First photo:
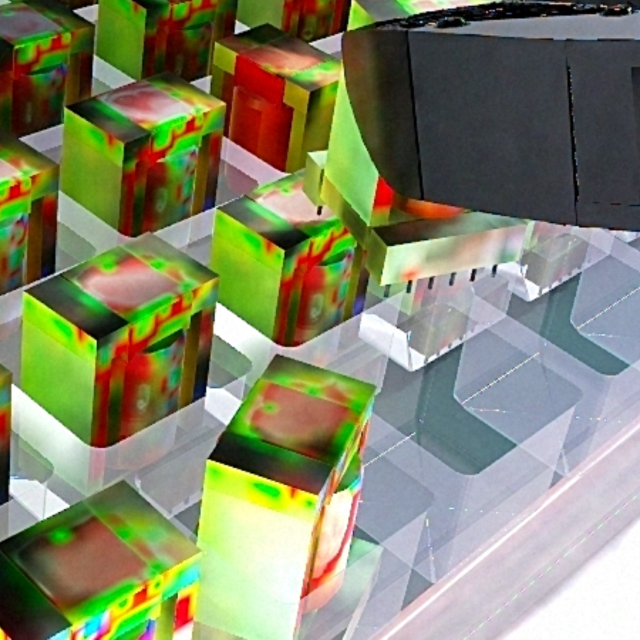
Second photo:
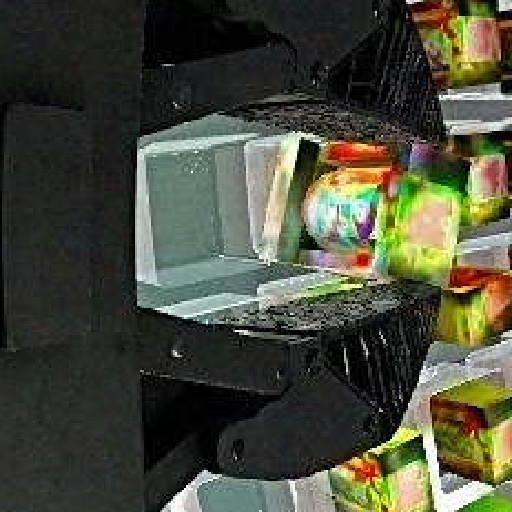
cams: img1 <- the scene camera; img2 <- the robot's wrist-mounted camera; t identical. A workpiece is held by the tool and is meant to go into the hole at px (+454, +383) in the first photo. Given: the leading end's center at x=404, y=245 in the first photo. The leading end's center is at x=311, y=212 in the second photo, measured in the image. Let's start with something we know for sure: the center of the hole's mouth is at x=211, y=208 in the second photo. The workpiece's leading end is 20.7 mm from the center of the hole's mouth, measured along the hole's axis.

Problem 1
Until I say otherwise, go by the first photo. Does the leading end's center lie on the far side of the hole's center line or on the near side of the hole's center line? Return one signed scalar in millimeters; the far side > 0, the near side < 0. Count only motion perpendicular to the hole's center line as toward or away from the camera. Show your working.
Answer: The first photo: leading end at x=404, y=245, hole at x=454, y=383
The second photo: leading end at x=311, y=212, hole at x=211, y=208
Let g be the gap along the axis, d the offset away from the first photo's camera, and s the offset to the right in the first photo
s ≈ -16.2 mm
In the first photo it looks 25.2 mm out along the axis: 0.79 g + 0.61 d + 0.02 s = 25.2
In the second photo it looks 0.9 mm across the axis (down is positive): 0.76 d + 0.65 s = 0.9
Solving: g = 20.7 mm, d = 15.0 mm
Answer: 15.0
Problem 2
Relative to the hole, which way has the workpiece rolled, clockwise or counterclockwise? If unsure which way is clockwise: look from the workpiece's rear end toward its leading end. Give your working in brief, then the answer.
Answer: Across its leading end, its midline runs from x=348, y=254 to x=457, y=236
Matched to the hole, that would run from x=362, y=265 to x=443, y=225
So it's rolled about 20° clockwise
Answer: Clockwise
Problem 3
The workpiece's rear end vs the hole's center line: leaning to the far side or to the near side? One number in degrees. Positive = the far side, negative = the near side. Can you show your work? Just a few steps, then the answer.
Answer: If it were straight, the workpiece would be seen about 57° from end-on
It's seen about 57° from end-on
Its rear end leans 57 - 57 = 0°
Answer: 0
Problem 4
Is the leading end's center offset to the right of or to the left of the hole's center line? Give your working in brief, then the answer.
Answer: Leading end at x=404, y=245, hole at x=454, y=383
Gap along the axis ≈ 20.7 mm
Pushed straight in, it lands at x=388, y=324
Its miss has a component of 77.2 px left
Scale that way ≈ 4.77 px/mm
Offset = 77.2 / 4.77 = 16.2 mm
Answer: Left
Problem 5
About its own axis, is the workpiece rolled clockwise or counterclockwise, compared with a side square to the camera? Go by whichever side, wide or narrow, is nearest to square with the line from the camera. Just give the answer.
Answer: Counterclockwise
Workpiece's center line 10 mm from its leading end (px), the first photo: x=412, y=204
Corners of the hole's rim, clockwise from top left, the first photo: x=316, y=371, x=442, y=300, x=588, y=394, x=468, y=479
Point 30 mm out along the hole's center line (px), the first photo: x=482, y=264
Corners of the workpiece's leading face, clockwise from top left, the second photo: x=277, y=153, x=361, y=181, x=344, y=267, x=257, y=247
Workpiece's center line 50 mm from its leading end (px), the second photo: x=425, y=215
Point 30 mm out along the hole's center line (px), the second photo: x=261, y=209
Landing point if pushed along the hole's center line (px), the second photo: x=275, y=211
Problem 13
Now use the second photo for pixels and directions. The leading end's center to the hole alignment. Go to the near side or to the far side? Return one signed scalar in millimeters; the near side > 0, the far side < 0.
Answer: 22.1
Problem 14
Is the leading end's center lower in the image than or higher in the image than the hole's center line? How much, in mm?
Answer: Lower, 0.8 mm
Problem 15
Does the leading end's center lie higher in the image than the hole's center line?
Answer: No
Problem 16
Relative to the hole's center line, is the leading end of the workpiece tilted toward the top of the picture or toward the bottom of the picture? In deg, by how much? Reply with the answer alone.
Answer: 0°
